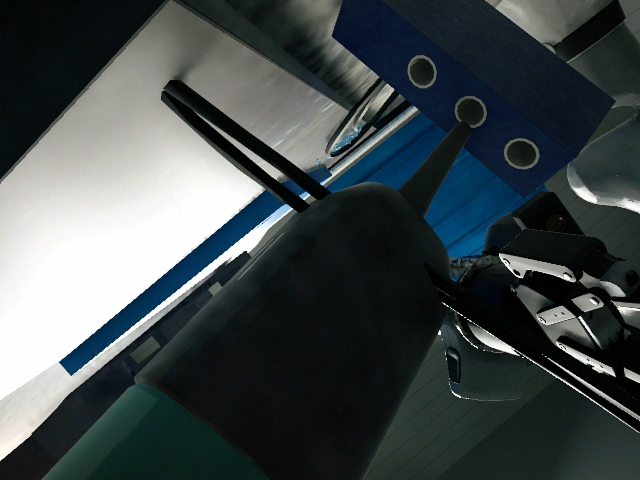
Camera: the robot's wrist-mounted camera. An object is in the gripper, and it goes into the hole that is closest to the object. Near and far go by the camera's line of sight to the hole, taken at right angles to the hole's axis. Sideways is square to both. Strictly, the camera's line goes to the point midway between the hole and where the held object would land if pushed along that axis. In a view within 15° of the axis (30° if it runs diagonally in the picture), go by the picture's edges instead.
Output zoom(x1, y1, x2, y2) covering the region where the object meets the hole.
zoom(400, 80, 510, 190)
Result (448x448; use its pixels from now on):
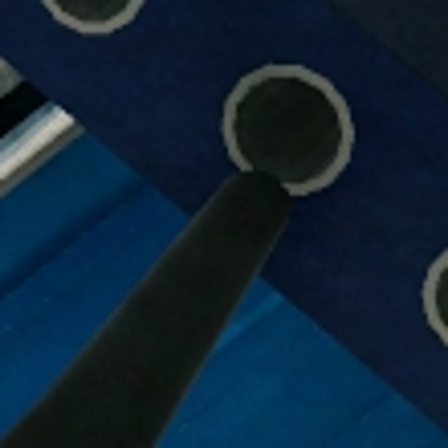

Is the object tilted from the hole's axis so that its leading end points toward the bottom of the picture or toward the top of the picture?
up

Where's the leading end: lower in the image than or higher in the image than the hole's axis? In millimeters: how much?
lower, 3.3 mm

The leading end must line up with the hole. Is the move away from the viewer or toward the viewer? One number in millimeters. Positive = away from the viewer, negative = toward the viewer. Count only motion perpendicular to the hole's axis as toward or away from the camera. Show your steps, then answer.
Leading end at [254, 203], hole at [286, 130]
Gap along the axis ≈ 3.2 mm
Pushed straight in, it lands at [268, 190]
Its miss has a component of 53.4 px away from the viewer
Scale that way ≈ 9.04 px/mm
Offset = 53.4 / 9.04 = 5.9 mm
So: -5.9

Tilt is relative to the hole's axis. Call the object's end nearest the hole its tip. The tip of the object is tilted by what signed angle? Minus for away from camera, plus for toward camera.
-3°

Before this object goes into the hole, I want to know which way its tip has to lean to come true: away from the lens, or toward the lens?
Toward the lens

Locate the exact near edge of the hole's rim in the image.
[326, 94]

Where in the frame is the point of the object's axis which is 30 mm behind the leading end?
[140, 364]

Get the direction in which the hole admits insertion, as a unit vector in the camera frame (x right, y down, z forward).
[0.64, -0.57, 0.51]

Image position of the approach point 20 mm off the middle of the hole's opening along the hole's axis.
[188, 218]

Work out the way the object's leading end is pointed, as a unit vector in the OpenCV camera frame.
[0.54, -0.64, 0.55]

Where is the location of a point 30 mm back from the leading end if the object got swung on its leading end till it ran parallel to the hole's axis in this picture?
[102, 344]

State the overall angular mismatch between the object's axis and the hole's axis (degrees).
8°
